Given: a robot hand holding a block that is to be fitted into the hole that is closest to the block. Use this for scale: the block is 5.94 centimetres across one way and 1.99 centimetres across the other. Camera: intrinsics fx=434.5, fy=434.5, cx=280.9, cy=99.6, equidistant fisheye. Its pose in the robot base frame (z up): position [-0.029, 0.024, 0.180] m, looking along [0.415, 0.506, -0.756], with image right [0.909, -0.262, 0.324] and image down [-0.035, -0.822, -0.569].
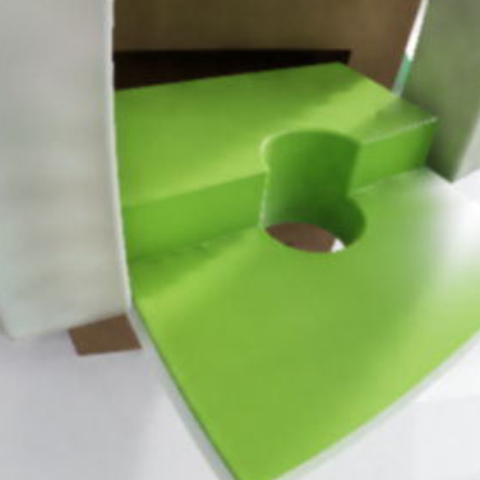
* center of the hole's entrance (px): (217, 95)
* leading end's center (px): (219, 121)
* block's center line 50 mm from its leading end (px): (402, 298)
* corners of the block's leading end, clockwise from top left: (65, 97), (339, 61), (324, 136), (77, 193)
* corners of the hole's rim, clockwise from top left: (67, 52), (352, 49), (329, 127), (75, 145)
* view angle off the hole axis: 35°
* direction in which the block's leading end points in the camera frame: [-0.56, -0.42, 0.71]
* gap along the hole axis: 7.5 mm
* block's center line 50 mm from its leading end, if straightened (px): (330, 347)
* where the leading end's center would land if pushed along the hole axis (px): (210, 101)
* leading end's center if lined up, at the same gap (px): (226, 115)
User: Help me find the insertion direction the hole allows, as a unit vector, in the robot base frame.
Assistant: [0.00, 0.92, -0.40]
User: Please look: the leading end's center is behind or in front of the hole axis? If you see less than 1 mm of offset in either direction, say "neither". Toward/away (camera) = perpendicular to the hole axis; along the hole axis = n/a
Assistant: neither
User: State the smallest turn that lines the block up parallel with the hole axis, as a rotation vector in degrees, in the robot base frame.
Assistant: [6, -5, -10]
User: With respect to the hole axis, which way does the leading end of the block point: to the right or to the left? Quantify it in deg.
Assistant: left, 13°
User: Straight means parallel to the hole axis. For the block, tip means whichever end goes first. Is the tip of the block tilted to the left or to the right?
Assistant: The tip is tilted to the left.
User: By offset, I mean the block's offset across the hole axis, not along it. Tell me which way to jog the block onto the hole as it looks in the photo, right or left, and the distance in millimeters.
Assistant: Right, 1.9 millimeters
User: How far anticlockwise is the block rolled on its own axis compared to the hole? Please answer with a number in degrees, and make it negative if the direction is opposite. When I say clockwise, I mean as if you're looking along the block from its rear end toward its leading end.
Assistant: 0
